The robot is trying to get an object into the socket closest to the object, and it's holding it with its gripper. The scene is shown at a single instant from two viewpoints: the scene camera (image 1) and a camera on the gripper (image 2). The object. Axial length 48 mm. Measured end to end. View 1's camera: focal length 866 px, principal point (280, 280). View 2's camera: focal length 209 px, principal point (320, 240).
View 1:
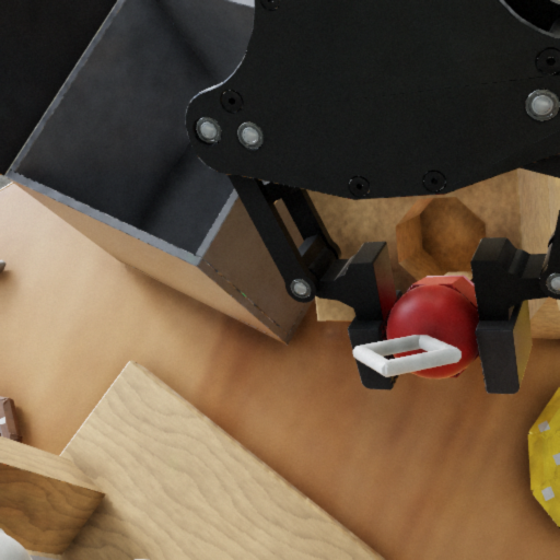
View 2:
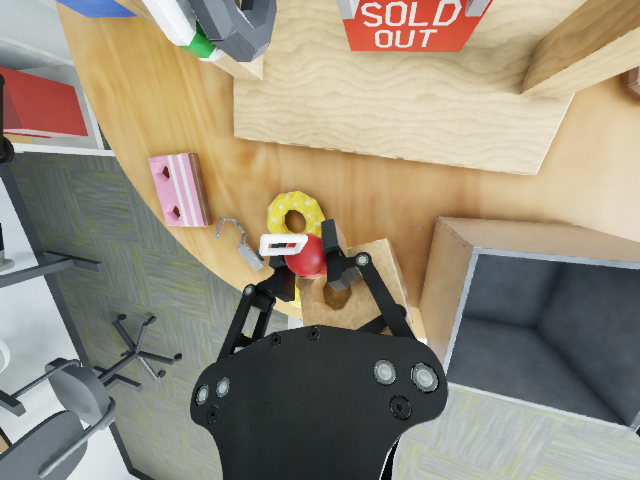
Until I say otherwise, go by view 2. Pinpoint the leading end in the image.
(316, 258)

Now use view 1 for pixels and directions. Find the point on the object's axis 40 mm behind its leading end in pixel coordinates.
(398, 359)

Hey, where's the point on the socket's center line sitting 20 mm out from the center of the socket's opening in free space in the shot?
(414, 260)

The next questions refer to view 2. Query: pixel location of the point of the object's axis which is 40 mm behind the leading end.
(275, 243)

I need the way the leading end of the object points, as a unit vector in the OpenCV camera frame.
[0.38, 0.23, 0.89]

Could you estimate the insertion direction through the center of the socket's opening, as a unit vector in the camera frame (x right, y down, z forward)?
[0.36, 0.30, 0.88]

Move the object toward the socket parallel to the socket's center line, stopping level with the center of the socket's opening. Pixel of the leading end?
(320, 261)

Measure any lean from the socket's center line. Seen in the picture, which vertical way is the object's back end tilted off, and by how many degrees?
Down, 4°

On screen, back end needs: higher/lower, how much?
Higher, 4°

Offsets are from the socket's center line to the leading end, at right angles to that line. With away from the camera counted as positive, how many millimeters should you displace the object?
-12.8 mm

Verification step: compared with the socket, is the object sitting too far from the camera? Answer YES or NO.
YES

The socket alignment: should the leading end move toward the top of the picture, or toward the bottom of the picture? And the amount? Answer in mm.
Down, 12.4 mm

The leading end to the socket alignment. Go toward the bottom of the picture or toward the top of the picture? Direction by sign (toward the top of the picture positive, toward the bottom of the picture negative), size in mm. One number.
-12.4

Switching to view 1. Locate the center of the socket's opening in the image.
(440, 243)

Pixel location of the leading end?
(448, 319)

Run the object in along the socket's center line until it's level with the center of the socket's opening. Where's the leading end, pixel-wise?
(457, 311)

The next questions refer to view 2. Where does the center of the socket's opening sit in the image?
(330, 289)

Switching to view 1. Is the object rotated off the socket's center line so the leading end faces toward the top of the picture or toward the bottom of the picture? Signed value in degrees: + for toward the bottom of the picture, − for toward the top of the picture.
4

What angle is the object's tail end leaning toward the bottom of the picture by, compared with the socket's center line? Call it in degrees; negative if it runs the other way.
-4
